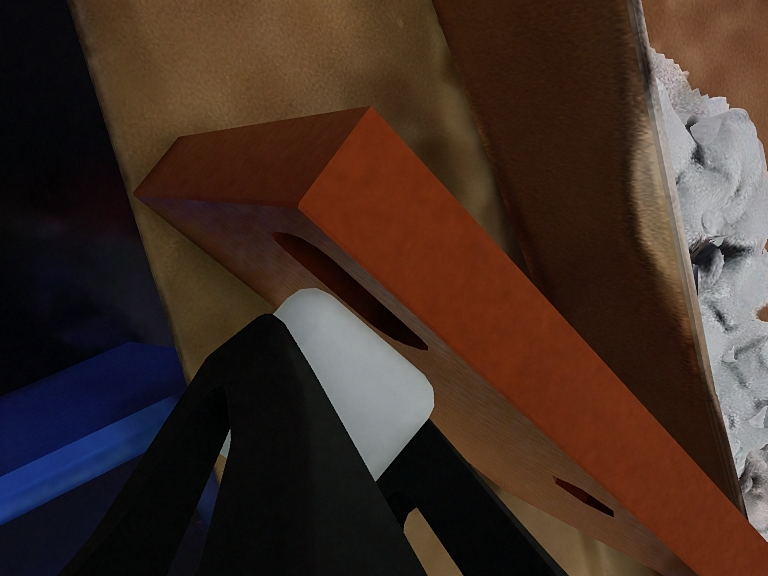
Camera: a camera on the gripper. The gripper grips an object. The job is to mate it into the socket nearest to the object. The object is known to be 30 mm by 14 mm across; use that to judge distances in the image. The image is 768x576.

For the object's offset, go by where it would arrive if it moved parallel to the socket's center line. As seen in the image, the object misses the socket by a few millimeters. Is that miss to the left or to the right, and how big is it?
To the right, 7 mm

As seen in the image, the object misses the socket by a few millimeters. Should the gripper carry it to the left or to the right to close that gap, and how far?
To the left, 7 mm

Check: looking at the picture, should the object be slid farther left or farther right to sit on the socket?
Farther left

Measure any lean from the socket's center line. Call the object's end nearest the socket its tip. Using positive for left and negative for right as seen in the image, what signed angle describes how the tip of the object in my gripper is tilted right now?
-6°

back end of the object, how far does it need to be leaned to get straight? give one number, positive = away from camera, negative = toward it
-9°

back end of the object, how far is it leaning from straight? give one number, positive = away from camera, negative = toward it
+9°
